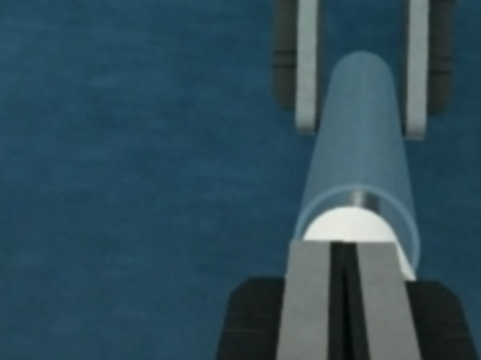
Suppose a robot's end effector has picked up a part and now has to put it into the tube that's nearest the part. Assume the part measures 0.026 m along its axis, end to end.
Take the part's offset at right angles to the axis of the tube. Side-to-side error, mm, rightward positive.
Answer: -1.0 mm
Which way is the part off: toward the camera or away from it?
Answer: Toward the camera, 3.1 mm.
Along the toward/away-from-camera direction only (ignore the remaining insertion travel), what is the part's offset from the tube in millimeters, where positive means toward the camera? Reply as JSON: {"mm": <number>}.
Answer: {"mm": 3.1}
